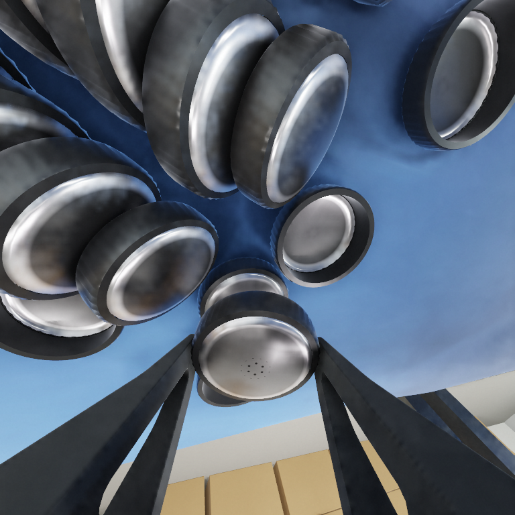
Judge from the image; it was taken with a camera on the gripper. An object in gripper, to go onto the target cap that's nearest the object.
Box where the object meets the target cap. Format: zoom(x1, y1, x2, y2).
zoom(190, 250, 350, 410)
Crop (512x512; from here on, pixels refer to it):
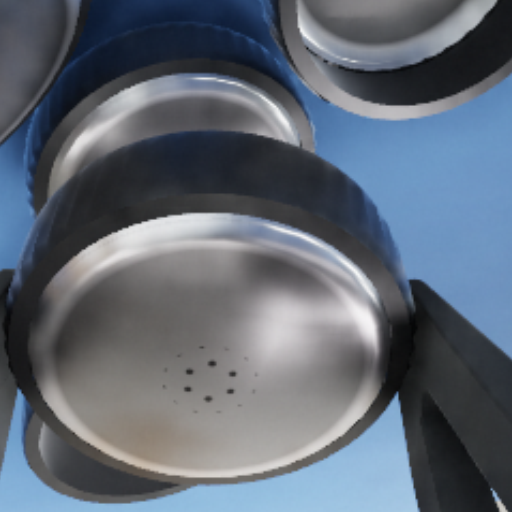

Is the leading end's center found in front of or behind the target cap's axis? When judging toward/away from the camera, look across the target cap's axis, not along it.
In front

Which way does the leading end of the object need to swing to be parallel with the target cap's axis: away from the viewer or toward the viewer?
Toward

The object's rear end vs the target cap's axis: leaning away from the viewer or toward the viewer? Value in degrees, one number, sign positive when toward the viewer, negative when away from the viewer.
6

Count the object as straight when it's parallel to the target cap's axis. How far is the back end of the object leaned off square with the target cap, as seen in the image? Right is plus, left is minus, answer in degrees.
-13°
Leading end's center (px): (210, 286)
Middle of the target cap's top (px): (184, 196)
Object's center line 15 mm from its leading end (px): (210, 372)
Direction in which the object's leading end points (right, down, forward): [-0.01, -0.40, 0.92]
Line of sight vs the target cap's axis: 43 degrees
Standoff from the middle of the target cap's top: 24.1 mm
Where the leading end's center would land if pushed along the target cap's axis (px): (179, 183)
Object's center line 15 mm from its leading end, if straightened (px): (236, 373)
